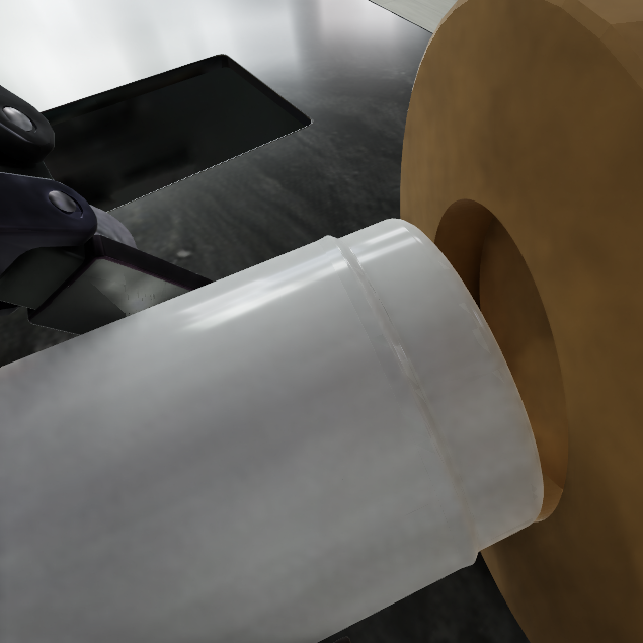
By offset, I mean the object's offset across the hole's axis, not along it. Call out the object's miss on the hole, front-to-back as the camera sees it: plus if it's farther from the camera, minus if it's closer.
-4 mm

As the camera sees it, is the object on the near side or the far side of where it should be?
the near side

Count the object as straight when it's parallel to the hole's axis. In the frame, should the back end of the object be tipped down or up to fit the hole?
up

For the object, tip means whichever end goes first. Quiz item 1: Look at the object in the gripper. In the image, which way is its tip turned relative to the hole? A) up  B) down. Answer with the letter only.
A

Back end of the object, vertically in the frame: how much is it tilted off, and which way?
12°, down

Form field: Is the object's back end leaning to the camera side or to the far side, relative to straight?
The back end leans 3° to the far side.

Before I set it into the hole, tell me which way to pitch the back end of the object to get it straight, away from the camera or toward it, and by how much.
Toward the camera by 3°
